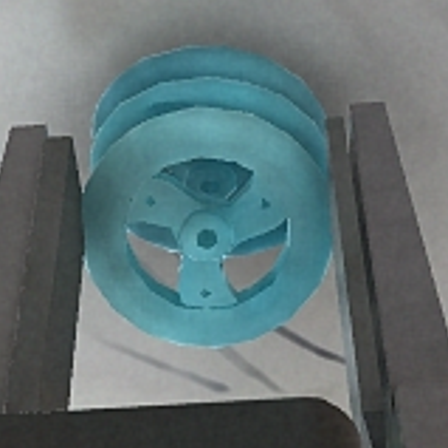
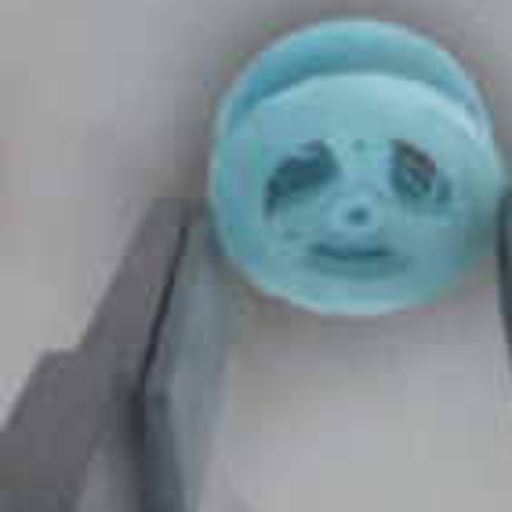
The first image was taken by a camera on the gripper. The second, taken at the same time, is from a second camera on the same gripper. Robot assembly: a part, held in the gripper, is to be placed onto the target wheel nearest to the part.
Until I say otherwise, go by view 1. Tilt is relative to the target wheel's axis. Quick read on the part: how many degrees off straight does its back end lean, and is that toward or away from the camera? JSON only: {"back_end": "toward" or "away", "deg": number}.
{"back_end": "toward", "deg": 24}
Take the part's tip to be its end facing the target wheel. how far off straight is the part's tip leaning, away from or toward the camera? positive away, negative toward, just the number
+24°
